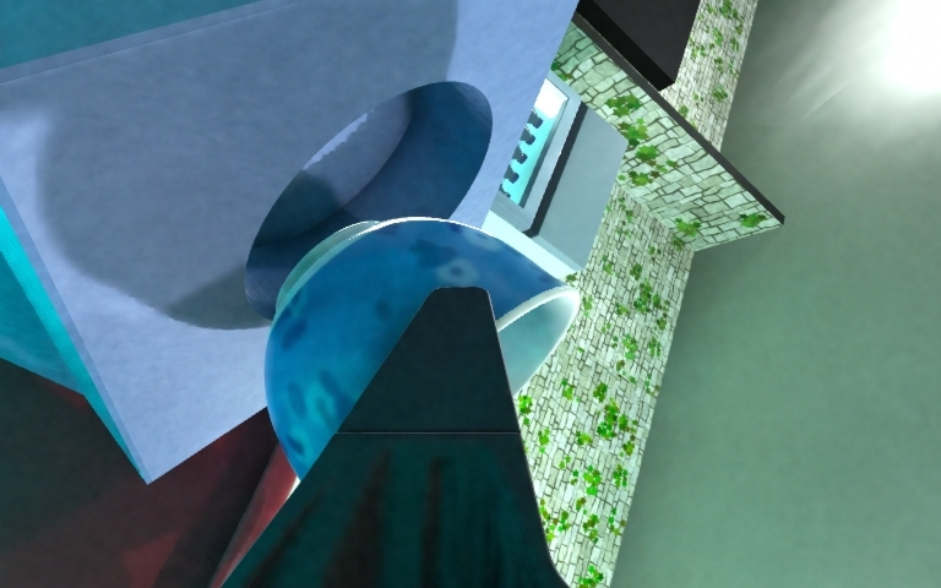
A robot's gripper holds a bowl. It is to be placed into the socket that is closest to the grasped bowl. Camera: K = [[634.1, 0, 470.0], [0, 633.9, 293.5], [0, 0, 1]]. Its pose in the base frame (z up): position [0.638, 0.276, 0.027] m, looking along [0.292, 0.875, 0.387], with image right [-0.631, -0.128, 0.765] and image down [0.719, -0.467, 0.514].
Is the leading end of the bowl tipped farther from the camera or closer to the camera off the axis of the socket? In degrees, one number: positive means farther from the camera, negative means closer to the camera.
3
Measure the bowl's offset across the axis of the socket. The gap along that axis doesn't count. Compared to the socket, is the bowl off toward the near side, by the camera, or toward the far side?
Toward the far side, 5.4 mm.
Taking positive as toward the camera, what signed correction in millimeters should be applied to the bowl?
+5.4 mm
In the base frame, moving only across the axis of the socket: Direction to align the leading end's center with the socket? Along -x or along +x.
-x
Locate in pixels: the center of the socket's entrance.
[380, 213]
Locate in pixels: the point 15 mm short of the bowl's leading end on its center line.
[373, 314]
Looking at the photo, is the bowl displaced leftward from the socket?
Yes
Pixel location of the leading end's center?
[338, 275]
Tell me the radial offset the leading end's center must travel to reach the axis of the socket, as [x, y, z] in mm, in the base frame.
[-19.9, 1.7, 1.4]
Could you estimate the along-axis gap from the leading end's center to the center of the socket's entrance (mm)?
2.6
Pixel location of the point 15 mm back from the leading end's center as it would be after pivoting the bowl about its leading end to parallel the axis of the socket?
[373, 315]
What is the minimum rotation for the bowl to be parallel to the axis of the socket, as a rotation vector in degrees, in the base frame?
[-3, 1, 1]
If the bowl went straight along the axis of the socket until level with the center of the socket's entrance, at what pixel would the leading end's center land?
[332, 269]
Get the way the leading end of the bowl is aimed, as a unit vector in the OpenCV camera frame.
[-0.67, -0.68, 0.31]
